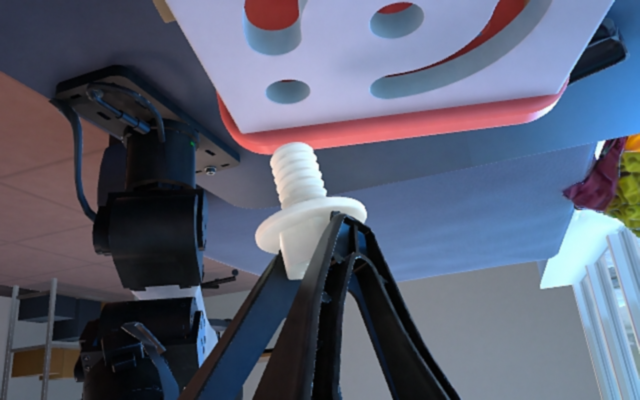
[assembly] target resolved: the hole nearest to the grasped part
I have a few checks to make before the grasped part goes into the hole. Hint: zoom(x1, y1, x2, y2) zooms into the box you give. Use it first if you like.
zoom(90, 0, 460, 370)
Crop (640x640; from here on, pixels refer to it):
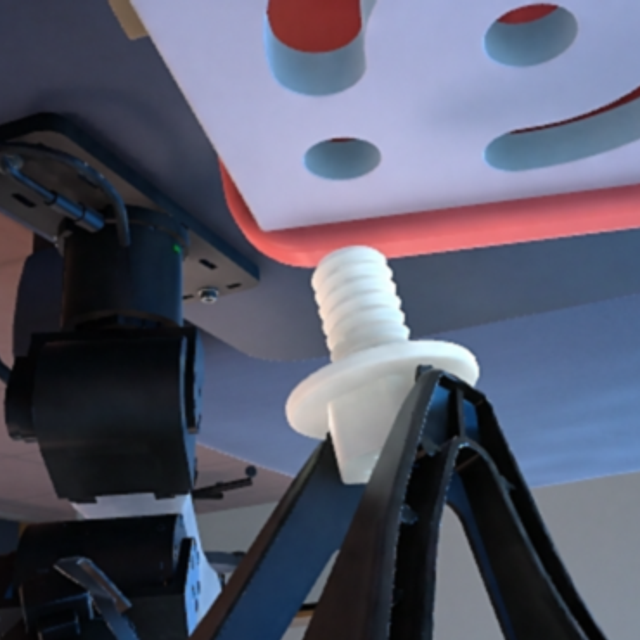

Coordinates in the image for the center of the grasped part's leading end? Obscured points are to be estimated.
x=348, y=261

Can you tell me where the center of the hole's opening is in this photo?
x=342, y=159

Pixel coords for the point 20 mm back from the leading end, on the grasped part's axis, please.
x=374, y=360

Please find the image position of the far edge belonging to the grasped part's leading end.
x=350, y=279

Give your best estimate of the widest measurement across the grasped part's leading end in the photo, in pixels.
72

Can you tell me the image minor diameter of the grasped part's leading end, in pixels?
36

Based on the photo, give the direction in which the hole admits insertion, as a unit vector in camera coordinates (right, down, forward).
[-0.09, -0.94, 0.34]

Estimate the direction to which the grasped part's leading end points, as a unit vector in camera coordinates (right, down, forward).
[-0.25, -0.88, 0.41]

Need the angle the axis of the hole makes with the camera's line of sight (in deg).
58

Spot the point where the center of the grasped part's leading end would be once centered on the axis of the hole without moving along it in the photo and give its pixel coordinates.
x=352, y=282

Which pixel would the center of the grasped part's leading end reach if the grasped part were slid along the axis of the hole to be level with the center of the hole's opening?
x=338, y=134

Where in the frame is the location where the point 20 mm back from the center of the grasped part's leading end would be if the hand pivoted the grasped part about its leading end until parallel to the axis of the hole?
x=356, y=367

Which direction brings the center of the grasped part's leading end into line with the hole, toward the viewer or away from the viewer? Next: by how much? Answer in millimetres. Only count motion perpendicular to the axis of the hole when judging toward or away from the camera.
8.9 mm away

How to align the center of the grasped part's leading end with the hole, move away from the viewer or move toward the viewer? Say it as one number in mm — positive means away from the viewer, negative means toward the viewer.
8.9

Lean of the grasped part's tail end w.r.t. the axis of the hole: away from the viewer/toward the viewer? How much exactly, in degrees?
5° toward

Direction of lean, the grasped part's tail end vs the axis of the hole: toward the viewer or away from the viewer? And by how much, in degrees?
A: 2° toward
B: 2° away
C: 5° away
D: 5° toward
D
